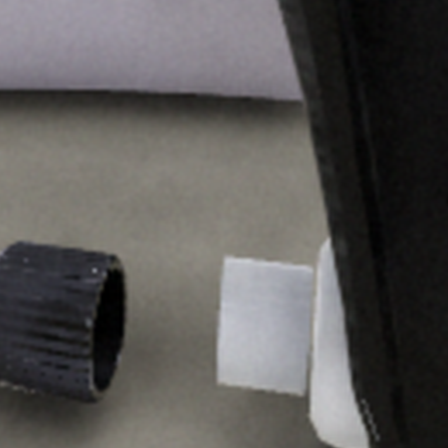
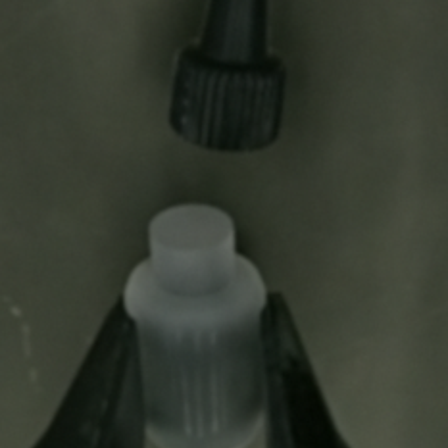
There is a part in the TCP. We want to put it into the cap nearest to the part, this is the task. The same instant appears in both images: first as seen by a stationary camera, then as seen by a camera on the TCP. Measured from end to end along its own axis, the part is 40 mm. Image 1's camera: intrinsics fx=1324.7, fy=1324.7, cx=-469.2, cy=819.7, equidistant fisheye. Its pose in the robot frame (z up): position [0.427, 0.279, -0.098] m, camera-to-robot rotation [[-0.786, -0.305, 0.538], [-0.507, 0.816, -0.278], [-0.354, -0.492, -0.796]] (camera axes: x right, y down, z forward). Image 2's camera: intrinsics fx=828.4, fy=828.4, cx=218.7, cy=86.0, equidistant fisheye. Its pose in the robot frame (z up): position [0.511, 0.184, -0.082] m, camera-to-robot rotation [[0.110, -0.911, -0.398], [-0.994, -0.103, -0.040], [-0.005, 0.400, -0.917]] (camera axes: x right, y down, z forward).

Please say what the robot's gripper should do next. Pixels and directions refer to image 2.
Swing the part's rear end 8° left, pivoting on its leading end. Shift the part 2.9 mm right and 7.0 mm away from the camera. Then slide it straight in.
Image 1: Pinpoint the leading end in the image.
[222, 320]
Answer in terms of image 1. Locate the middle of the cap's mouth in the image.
[108, 330]
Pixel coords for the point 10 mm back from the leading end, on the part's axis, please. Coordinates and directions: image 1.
[327, 334]
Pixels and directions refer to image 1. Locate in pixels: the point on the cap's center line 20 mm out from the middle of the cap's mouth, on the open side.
[301, 371]
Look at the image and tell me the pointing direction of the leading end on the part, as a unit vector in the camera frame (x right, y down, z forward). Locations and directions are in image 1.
[-0.85, -0.19, 0.49]
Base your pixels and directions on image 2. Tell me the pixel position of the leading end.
[191, 226]
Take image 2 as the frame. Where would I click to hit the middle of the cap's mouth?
[223, 128]
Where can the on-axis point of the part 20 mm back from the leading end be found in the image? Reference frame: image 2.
[196, 333]
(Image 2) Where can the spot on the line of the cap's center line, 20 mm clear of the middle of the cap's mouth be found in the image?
[209, 244]
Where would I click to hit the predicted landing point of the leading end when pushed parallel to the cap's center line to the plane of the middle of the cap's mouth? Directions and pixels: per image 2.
[199, 149]
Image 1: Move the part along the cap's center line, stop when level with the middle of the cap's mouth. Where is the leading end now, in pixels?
[95, 295]
